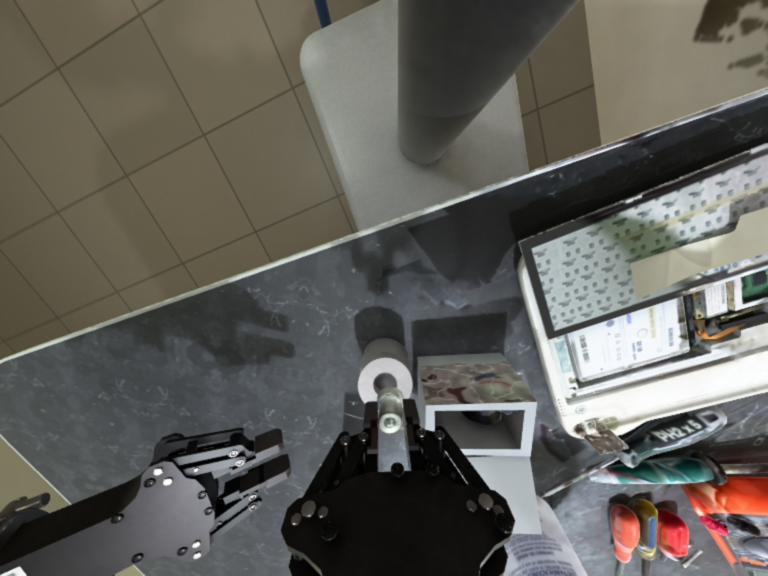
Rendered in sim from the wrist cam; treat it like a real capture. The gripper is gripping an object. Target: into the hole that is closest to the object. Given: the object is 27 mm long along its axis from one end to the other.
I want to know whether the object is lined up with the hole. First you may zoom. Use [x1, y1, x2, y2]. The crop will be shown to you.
[310, 340, 420, 450]
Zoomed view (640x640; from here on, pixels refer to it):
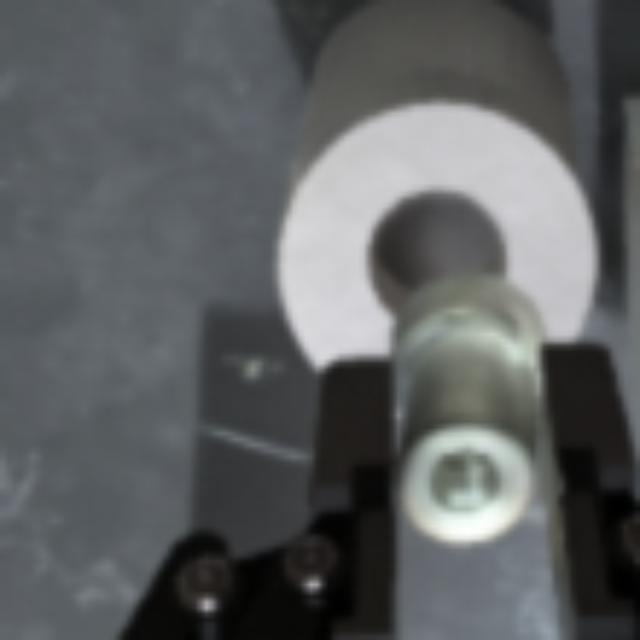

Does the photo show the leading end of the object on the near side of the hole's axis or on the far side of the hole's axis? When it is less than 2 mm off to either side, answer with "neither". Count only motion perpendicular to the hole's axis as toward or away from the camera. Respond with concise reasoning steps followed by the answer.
Leading end at (469, 341), hole at (438, 262)
Gap along the axis ≈ 36.2 mm
Pushed straight in, it lands at (452, 241)
Its miss has a component of 18.3 px to the near side
Scale that way ≈ 6.56 px/mm
Offset = 18.3 / 6.56 = 2.8 mm
Answer: near side

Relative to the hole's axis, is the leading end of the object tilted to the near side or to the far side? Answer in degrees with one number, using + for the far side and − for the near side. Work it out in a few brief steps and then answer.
If it were straight, the object would be seen about 23° from end-on
It's seen about 36° from end-on
Its back end leans 36 - 23 = 13° to the far side, so its leading end points to the near side
Answer: -13

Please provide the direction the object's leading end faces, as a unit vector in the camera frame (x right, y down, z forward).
[-0.04, -0.21, 0.98]

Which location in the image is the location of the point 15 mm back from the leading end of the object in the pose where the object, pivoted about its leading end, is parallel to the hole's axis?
(478, 394)

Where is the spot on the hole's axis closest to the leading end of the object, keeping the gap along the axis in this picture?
(452, 366)
